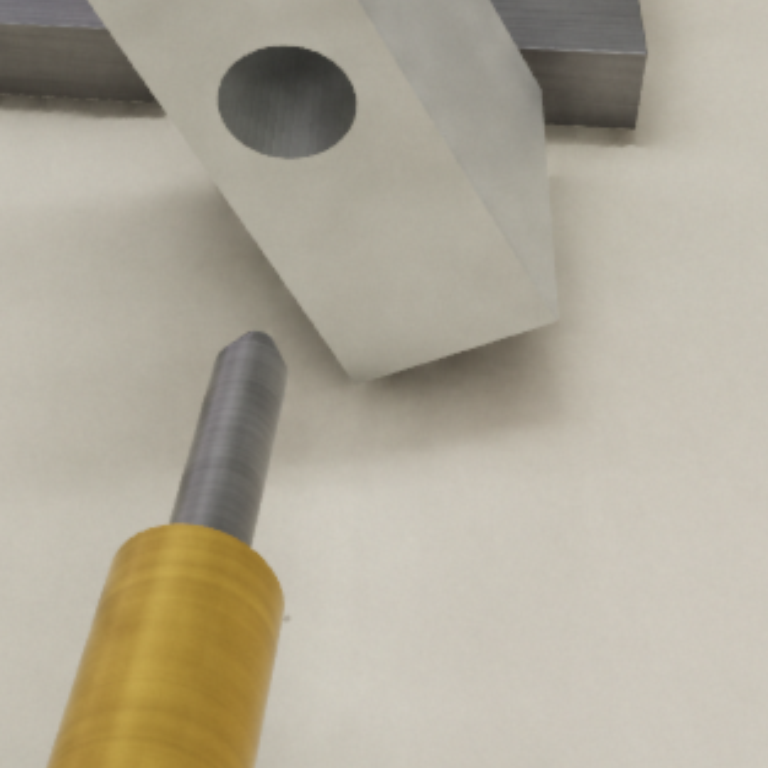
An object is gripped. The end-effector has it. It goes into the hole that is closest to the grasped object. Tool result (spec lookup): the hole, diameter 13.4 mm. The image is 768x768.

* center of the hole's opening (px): (286, 103)
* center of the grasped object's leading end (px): (257, 344)
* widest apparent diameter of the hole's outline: 140 px
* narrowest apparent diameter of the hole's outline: 112 px
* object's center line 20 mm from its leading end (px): (218, 502)
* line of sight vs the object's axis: 36°
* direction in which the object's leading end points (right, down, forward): [0.26, -0.45, 0.85]
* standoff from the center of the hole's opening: 34.1 mm
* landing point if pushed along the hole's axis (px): (287, 103)
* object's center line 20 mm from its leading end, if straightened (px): (234, 532)
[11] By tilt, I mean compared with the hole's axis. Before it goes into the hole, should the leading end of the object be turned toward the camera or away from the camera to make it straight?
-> toward
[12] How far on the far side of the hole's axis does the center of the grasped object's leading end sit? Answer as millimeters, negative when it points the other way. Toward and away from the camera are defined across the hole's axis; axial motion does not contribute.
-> 0.0
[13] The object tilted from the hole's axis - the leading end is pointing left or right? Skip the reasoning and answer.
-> right
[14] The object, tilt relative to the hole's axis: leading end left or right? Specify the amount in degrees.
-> 4° right
